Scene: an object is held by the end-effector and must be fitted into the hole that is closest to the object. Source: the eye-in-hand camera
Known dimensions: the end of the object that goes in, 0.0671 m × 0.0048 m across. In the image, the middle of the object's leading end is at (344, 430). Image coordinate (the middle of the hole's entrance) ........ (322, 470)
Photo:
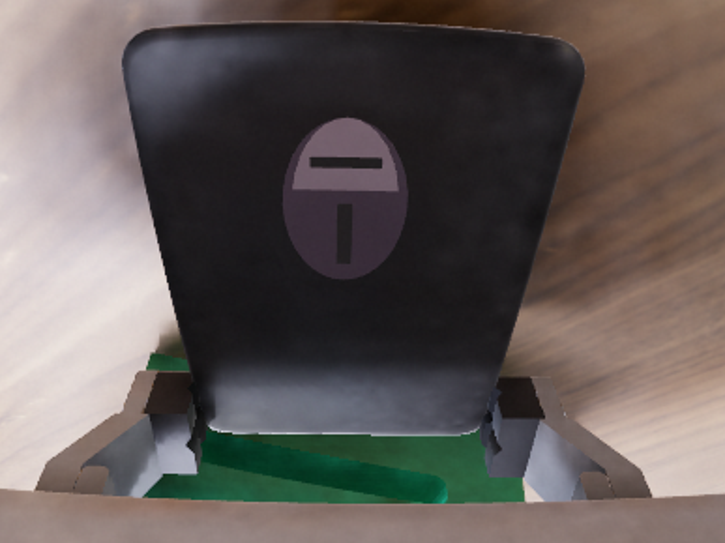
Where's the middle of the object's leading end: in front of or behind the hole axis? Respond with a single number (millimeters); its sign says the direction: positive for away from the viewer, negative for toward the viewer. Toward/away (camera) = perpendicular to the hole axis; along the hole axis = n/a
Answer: -1.5
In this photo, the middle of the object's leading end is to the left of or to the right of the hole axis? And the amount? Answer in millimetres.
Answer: 0.6 mm right
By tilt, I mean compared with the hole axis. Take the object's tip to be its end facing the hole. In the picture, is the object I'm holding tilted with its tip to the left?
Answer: No
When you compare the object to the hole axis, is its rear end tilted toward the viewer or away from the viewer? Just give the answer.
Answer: toward
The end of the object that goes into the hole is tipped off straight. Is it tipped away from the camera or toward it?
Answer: away
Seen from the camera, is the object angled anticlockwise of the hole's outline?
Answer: Yes
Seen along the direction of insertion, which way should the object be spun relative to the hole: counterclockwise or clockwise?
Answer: It should be spun clockwise.
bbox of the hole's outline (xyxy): [188, 431, 446, 504]
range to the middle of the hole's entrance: 17.9 cm
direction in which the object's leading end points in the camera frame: [-0.05, 0.61, 0.79]
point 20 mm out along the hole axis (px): (342, 428)
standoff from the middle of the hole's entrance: 21.6 mm
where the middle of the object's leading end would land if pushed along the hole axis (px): (322, 475)
